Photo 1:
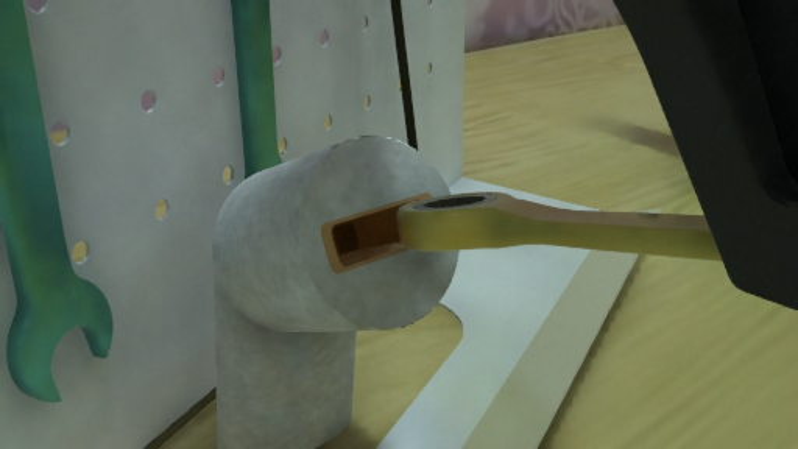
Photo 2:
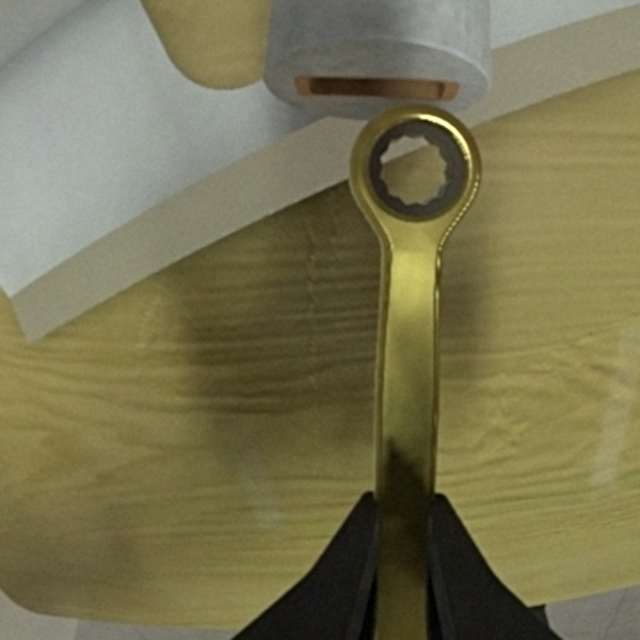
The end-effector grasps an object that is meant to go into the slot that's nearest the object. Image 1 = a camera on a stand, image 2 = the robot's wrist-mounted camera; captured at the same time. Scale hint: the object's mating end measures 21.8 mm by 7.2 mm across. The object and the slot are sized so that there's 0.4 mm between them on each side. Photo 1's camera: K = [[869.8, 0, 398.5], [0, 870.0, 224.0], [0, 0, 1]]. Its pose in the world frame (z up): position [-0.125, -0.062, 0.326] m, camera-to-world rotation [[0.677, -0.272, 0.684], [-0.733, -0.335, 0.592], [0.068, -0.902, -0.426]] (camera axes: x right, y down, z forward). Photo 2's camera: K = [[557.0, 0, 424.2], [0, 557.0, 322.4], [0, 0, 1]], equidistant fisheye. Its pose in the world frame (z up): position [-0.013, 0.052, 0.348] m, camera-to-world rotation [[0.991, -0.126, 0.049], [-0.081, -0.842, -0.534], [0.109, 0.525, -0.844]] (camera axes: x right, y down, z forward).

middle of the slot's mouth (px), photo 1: (384, 231)
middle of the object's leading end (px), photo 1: (419, 218)
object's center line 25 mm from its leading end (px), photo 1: (510, 223)
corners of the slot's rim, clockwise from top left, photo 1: (329, 226), (423, 197), (434, 236), (341, 268)
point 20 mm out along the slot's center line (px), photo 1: (447, 220)
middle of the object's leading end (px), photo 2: (417, 105)
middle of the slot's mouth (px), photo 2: (376, 87)
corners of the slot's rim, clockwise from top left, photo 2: (306, 77), (447, 82), (441, 99), (310, 94)
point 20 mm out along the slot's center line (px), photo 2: (371, 203)
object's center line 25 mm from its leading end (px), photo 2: (411, 254)
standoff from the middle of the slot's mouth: 3.0 mm
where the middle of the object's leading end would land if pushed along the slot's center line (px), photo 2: (417, 88)
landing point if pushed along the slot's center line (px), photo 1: (410, 219)
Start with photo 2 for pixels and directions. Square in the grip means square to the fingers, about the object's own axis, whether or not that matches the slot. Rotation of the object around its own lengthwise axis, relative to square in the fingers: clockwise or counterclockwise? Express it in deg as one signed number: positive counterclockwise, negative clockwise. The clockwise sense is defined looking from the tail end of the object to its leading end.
-7
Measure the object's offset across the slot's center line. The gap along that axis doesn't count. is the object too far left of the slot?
no
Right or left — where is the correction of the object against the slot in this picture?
Left
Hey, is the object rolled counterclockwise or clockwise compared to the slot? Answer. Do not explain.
clockwise
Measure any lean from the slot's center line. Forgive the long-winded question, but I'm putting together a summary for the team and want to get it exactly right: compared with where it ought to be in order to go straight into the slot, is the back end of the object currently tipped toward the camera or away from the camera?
Away
